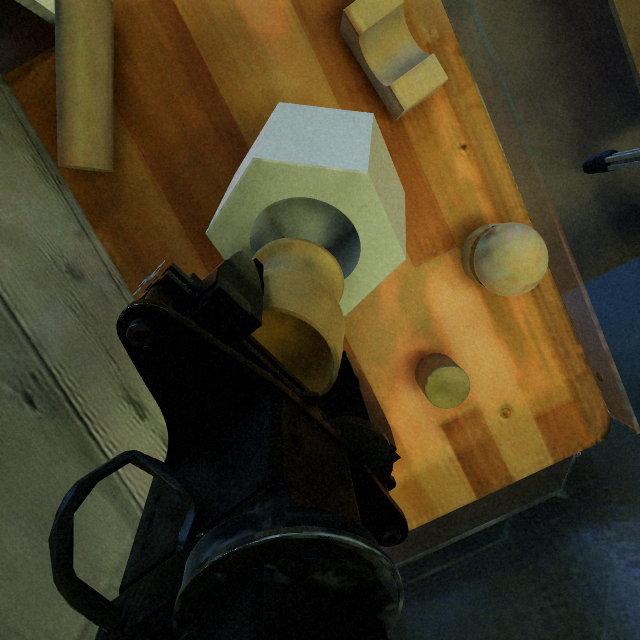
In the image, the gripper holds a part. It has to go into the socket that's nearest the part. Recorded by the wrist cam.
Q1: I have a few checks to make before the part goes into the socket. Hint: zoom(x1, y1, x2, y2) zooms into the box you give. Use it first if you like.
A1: zoom(130, 110, 450, 430)
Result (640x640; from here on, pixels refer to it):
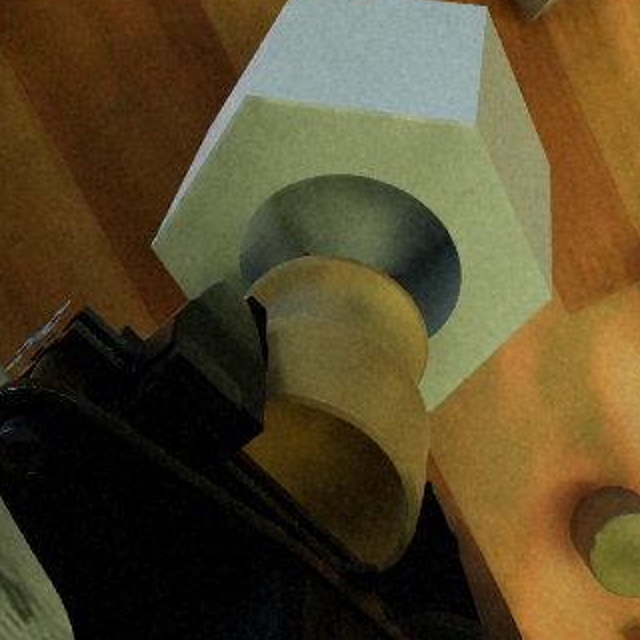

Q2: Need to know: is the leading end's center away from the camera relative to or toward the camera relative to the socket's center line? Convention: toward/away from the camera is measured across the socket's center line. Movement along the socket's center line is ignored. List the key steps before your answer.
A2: Leading end at (331, 343), socket at (349, 274)
Gap along the axis ≈ 10.6 mm
Pushed straight in, it lands at (338, 313)
Its miss has a component of 41.0 px away from the camera
Scale that way ≈ 3.56 px/mm
Offset = 41.0 / 3.56 = 11.5 mm
Answer: away

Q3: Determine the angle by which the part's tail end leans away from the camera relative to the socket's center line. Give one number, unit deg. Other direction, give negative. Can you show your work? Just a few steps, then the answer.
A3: If it were straight, the part would be seen about 41° from end-on
It's seen about 31° from end-on
Its tail end leans 41 - 31 = 10° toward the camera, so its leading end points away from the camera
Answer: -10
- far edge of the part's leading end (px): (312, 420)
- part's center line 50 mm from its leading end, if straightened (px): (290, 517)
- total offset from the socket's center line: 11.5 mm
